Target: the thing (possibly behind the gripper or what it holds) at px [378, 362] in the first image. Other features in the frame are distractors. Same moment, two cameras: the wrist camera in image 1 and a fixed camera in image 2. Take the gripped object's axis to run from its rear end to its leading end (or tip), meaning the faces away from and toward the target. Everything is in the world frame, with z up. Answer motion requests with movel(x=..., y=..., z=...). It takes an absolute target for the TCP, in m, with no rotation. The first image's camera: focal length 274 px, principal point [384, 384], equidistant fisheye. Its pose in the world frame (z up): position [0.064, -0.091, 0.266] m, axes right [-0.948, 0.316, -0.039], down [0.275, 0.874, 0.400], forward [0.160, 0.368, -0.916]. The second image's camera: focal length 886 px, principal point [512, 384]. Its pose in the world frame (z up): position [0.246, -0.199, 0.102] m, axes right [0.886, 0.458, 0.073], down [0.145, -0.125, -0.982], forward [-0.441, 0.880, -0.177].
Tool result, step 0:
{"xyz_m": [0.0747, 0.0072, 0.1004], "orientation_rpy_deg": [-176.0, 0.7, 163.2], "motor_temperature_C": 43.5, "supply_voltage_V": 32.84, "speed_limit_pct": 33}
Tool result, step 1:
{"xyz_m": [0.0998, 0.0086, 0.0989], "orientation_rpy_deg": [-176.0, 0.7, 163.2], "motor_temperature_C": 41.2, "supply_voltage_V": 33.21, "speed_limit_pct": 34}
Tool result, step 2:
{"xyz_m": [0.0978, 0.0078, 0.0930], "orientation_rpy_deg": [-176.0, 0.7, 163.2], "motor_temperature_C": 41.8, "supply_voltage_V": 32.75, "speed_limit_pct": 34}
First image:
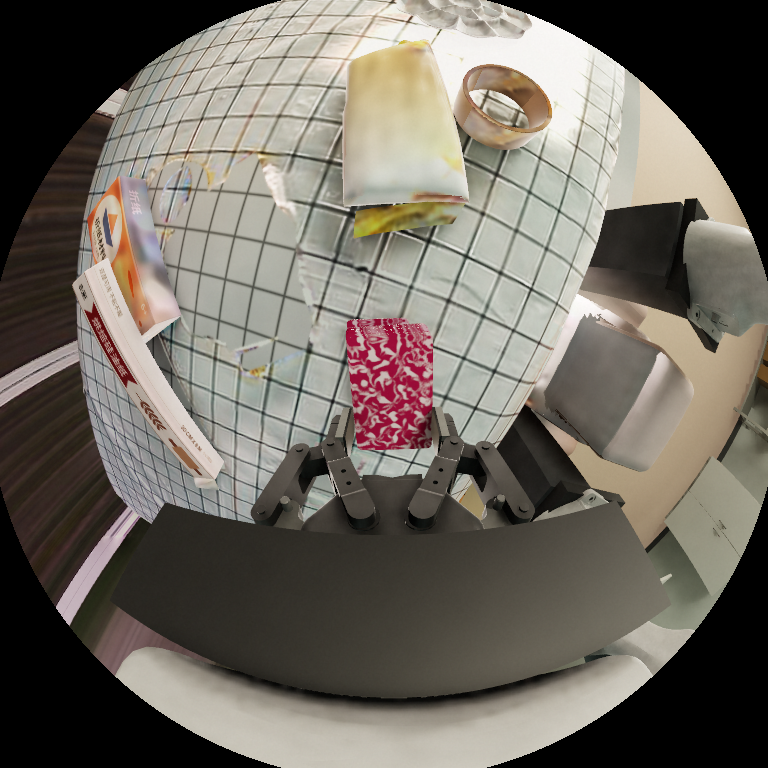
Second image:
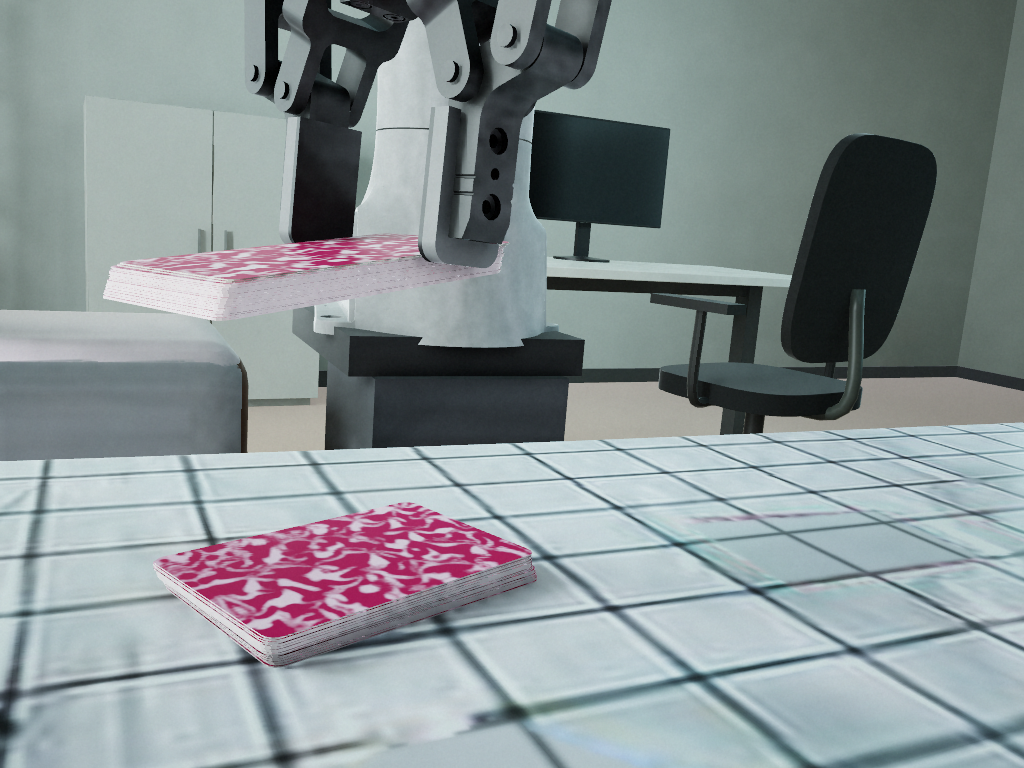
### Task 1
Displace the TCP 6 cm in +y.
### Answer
movel(x=0.0978, y=0.0678, z=0.0930)
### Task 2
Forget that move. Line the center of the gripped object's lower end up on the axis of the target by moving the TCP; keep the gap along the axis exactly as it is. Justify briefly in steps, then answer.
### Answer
Now at [0.0978, 0.0078, 0.0930]
Move by [0.0142, 0.0035, 0.0000]
x: 0.0978 + 0.0142 = 0.1120
y: 0.0078 + 0.0035 = 0.0113
z: 0.0930 + 0.0000 = 0.0930
=> movel(x=0.1120, y=0.0113, z=0.0930)
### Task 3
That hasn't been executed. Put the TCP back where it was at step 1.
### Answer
movel(x=0.0998, y=0.0086, z=0.0989)
